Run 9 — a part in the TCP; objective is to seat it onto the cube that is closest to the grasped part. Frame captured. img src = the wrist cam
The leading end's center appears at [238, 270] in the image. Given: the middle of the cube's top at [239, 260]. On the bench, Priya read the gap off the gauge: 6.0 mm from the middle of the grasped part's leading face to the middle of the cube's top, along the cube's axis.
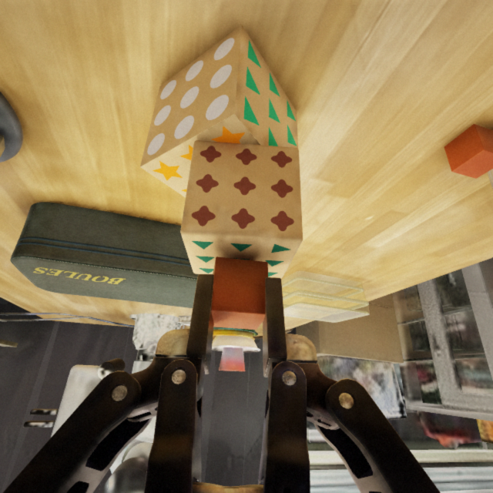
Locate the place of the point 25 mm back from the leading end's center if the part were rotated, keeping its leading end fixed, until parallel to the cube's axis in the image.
[235, 321]
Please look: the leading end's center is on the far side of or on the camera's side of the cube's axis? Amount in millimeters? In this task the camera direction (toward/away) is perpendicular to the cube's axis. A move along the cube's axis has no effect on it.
camera's side, 1.4 mm
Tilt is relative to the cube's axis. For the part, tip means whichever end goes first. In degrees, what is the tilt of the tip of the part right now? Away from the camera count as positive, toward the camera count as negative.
+6°
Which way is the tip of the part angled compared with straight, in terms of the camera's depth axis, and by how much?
Away from the camera, 6°
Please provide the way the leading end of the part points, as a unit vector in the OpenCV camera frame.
[0.02, -0.86, 0.51]
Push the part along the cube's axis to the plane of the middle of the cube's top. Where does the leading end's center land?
[238, 259]
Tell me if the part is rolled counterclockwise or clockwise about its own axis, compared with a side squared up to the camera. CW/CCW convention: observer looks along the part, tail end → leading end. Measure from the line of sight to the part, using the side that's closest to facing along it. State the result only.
clockwise
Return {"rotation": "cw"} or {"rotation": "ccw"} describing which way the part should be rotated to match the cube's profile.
{"rotation": "ccw"}
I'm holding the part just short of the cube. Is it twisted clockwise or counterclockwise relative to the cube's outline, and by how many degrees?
Clockwise, 7 degrees.
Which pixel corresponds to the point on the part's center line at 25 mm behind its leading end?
[236, 319]
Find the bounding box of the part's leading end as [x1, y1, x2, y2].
[211, 256, 268, 283]
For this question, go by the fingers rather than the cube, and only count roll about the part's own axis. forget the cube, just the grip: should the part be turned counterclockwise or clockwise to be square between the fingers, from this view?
counterclockwise
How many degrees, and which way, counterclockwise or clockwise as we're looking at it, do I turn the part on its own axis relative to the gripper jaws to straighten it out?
8 degrees counterclockwise
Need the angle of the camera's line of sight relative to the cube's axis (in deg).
68 degrees
